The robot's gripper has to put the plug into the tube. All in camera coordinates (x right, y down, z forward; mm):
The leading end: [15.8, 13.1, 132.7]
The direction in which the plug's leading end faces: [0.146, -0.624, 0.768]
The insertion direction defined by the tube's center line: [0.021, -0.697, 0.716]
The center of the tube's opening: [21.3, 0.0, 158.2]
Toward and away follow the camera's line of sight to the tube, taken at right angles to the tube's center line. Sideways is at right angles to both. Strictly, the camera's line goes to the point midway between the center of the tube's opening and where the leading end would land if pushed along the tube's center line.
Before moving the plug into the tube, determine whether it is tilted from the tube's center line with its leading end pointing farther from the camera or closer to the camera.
farther

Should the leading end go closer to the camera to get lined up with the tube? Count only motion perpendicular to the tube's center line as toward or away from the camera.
no

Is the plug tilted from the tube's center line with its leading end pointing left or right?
right

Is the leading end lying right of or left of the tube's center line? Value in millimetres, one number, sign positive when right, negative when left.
-3.6
